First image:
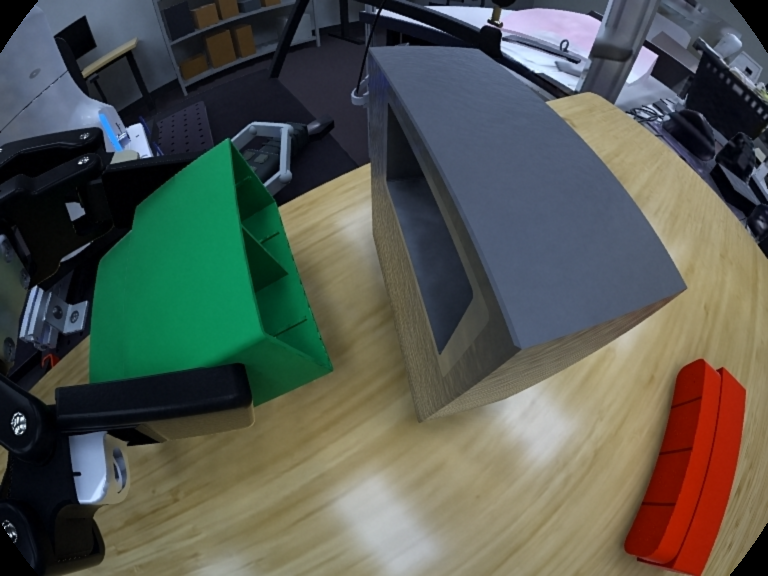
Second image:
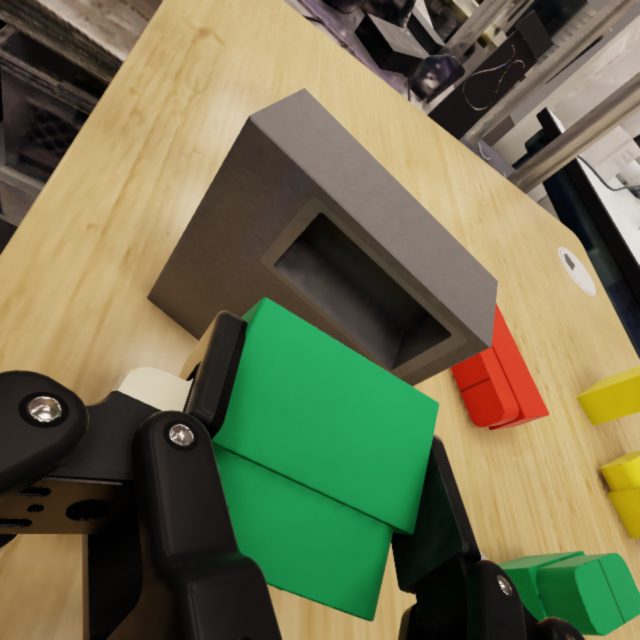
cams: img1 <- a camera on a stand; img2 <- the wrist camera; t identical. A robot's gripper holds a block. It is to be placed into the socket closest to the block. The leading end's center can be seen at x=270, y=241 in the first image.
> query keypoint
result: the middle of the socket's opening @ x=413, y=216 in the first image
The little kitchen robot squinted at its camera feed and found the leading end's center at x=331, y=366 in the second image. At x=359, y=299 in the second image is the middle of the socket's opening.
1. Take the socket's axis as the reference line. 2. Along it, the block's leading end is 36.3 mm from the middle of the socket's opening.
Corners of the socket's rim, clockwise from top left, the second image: x=320, y=210, x=453, y=335, x=390, y=370, x=272, y=265
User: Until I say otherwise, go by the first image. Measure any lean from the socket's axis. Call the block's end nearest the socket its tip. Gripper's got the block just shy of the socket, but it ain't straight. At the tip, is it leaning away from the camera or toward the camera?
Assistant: Toward
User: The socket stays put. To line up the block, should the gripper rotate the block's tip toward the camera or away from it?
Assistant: Rotate the tip 2° away from the camera.
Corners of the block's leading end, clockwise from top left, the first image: x=228, y=136, x=276, y=201, x=335, y=372, x=262, y=336
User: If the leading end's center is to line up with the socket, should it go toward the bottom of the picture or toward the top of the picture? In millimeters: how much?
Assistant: 0 mm
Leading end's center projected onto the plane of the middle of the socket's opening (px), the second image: x=364, y=300
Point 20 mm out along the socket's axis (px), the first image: x=335, y=228
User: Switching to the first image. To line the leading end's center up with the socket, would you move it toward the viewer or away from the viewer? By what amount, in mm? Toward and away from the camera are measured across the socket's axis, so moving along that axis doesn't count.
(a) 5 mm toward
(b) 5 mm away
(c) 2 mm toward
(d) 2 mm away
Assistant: d
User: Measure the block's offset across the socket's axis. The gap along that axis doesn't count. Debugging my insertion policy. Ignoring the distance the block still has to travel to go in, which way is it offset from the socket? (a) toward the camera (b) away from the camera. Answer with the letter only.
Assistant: a
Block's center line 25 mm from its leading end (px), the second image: x=304, y=443
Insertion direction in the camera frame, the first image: [0.98, -0.17, 0.11]
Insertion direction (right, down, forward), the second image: [0.36, -0.60, 0.72]
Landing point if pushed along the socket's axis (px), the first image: x=415, y=217
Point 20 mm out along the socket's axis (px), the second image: x=342, y=332
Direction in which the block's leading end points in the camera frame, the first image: [0.89, -0.46, 0.00]
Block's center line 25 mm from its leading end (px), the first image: x=195, y=288
